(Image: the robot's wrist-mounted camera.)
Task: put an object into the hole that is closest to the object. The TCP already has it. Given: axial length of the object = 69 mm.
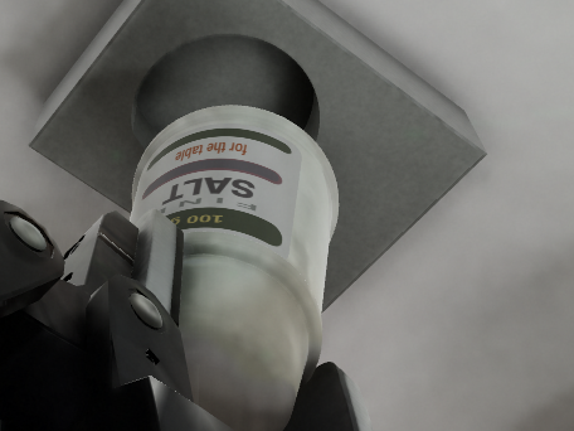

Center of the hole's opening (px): [225, 121]
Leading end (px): [234, 196]
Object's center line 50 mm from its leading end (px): [212, 336]
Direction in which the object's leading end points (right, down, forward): [0.16, -0.41, 0.90]
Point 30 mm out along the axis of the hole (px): [226, 183]
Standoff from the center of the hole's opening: 27.1 mm
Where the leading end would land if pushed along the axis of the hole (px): [232, 140]
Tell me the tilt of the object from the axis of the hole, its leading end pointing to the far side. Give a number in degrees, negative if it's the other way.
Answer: 1.7
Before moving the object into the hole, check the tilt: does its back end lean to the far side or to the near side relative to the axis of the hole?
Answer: Near side
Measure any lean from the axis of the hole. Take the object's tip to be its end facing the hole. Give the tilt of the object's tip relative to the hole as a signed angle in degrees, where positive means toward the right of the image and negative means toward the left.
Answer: +5.4°
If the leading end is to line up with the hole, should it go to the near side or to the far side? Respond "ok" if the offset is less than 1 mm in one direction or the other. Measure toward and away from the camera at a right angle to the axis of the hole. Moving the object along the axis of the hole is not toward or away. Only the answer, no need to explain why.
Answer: Near side
